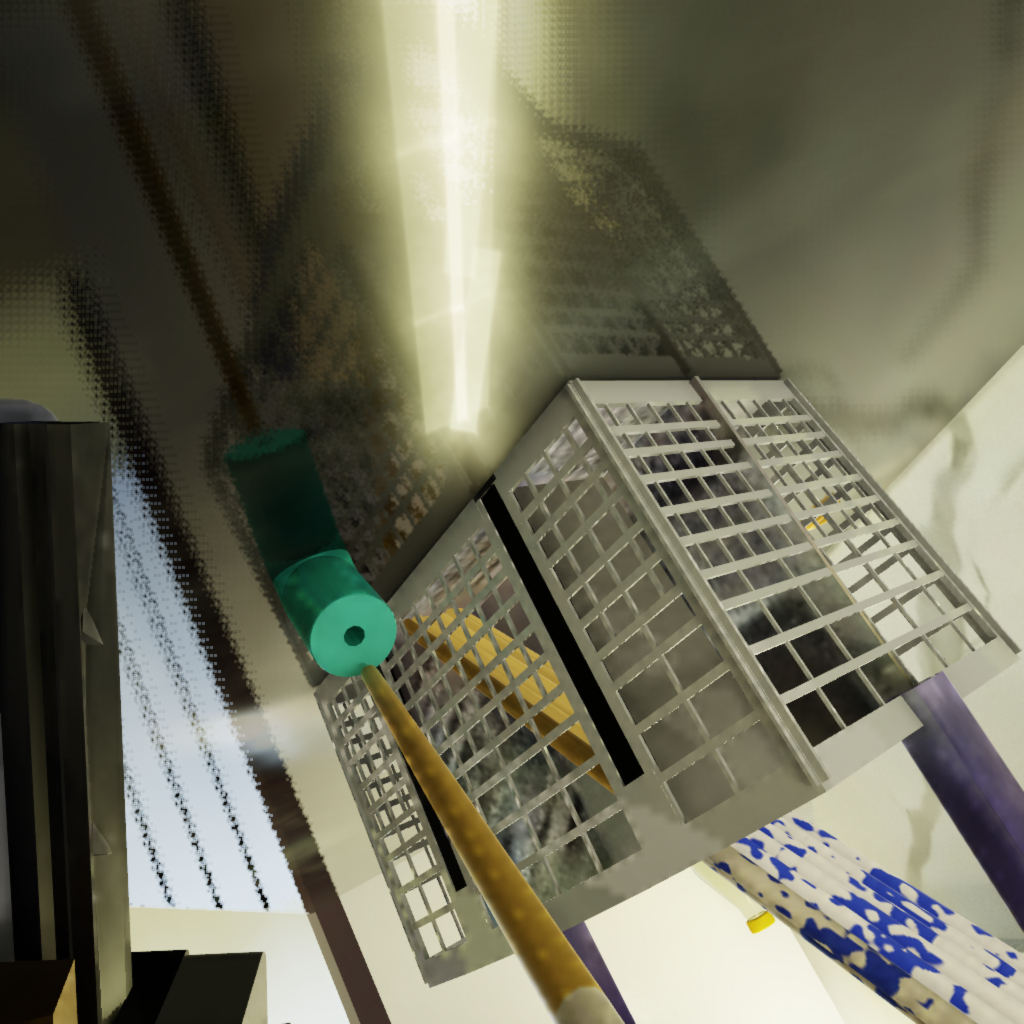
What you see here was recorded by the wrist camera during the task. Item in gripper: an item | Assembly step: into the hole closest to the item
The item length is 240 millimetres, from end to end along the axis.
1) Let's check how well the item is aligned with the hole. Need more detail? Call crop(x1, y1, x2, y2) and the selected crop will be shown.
crop(310, 600, 450, 740)
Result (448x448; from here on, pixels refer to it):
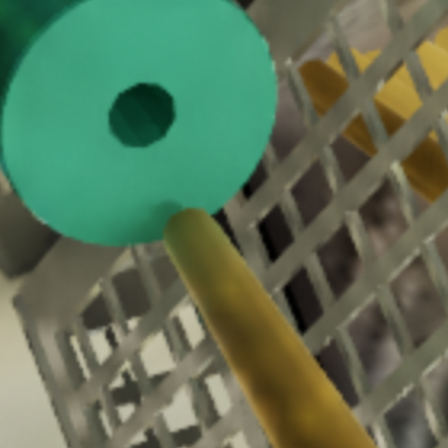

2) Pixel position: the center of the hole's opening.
(142, 115)

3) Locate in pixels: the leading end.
(188, 230)

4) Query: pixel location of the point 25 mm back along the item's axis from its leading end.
(245, 322)

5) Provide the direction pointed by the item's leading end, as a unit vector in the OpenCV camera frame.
[-0.33, -0.12, 0.94]

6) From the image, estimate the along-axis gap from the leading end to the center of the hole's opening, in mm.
3.7

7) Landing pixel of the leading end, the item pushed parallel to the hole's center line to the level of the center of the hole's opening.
(175, 213)

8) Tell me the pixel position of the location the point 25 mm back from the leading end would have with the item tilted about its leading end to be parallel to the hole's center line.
(281, 362)

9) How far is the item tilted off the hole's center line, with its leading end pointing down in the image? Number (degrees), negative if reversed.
+9

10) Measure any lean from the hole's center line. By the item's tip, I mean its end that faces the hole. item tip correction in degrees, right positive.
-6

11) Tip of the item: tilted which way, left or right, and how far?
6° to the right

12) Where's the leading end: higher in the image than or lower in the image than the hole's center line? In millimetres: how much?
9.8 mm lower

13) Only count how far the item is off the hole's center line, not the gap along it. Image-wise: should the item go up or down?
Up
